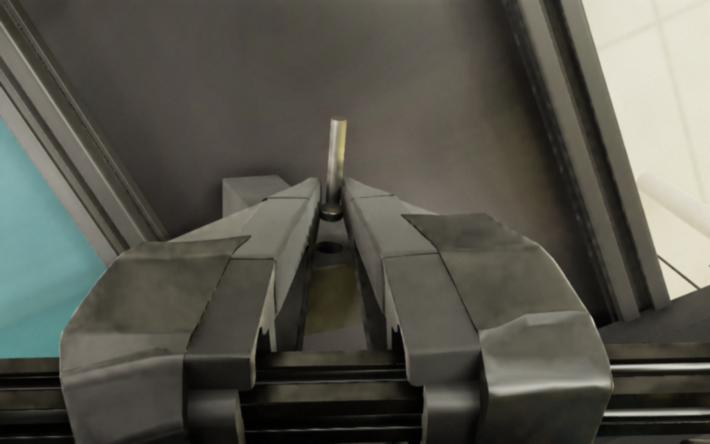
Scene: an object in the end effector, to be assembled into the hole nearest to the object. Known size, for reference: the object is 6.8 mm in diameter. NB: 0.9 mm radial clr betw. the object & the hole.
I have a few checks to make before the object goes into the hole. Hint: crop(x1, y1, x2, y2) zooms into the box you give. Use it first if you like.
crop(210, 120, 430, 340)
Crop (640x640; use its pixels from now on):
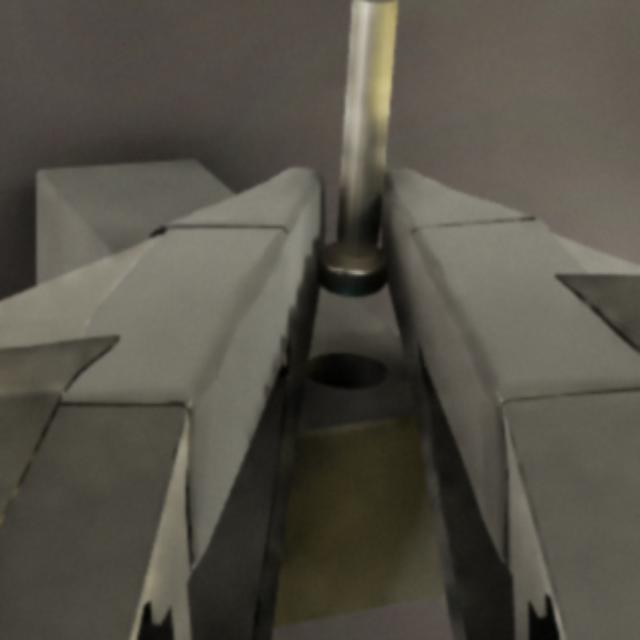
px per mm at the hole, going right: 10.1
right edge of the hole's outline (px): [389, 373]
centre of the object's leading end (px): [351, 282]
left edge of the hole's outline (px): [303, 367]

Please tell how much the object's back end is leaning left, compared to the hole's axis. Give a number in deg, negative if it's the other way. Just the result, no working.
0

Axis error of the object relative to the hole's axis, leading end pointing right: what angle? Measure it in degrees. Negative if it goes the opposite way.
0
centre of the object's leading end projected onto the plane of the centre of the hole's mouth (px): [344, 381]
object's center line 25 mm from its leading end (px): [369, 34]
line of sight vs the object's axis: 62°

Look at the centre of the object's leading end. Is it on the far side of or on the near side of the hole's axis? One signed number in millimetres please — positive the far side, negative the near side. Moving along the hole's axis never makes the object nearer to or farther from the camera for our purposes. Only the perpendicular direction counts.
-2.7

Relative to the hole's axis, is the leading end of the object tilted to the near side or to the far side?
far side

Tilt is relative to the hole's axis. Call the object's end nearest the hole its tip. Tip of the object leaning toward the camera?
No
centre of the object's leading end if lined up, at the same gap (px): [353, 272]
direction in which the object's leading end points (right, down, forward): [-0.08, 0.87, 0.48]
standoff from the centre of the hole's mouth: 10.5 mm
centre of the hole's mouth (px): [346, 370]
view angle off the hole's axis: 66°
